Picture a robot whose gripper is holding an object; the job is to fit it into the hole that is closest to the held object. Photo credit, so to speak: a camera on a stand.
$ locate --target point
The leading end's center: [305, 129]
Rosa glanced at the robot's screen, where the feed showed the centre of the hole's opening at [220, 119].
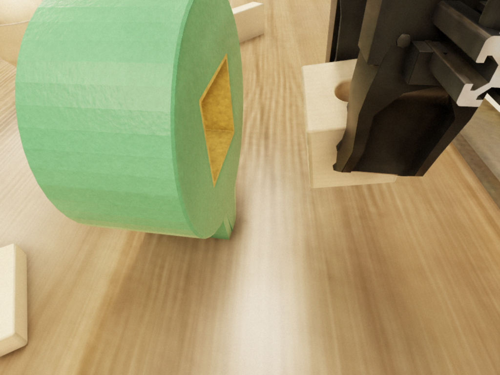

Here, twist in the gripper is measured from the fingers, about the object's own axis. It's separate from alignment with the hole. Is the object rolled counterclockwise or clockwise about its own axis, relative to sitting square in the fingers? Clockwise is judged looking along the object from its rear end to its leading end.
Counterclockwise
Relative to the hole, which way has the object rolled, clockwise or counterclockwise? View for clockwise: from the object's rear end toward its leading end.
Counterclockwise
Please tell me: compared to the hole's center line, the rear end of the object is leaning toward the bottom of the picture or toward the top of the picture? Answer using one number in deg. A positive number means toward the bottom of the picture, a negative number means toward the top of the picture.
-9
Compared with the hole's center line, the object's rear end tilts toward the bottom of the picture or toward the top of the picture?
Up
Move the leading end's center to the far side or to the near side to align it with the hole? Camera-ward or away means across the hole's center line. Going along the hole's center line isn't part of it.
Near side
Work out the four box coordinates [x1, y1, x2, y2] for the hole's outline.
[201, 58, 233, 182]
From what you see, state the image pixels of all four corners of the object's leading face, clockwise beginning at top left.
[300, 65], [306, 132], [309, 189], [304, 126]
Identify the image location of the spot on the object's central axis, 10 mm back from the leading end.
[334, 125]
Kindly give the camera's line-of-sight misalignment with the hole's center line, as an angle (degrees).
75 deg
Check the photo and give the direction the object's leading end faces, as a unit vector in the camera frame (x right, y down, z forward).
[-0.98, 0.08, 0.17]
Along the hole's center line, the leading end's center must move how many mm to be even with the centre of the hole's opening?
30 mm
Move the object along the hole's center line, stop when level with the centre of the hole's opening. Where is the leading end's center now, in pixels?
[221, 124]
